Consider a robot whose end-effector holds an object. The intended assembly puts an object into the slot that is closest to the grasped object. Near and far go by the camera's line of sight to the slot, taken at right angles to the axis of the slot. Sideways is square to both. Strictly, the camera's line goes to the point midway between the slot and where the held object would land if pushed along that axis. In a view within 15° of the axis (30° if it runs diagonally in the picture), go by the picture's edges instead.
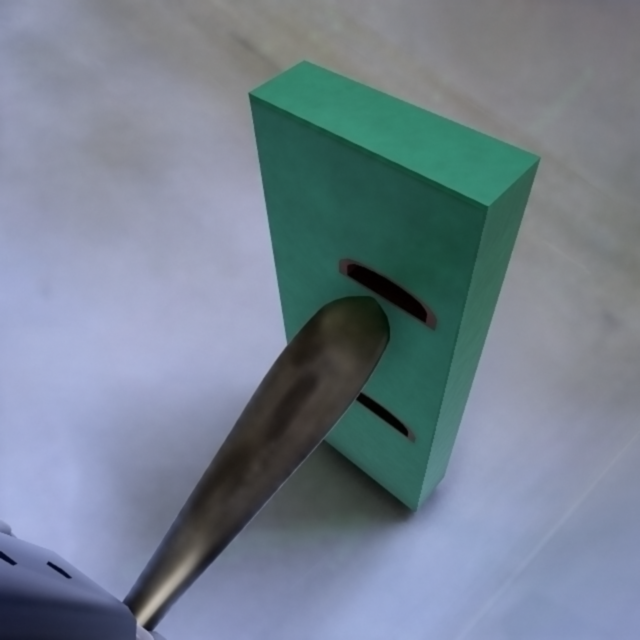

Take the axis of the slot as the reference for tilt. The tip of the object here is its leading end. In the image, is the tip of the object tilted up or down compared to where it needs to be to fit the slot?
up
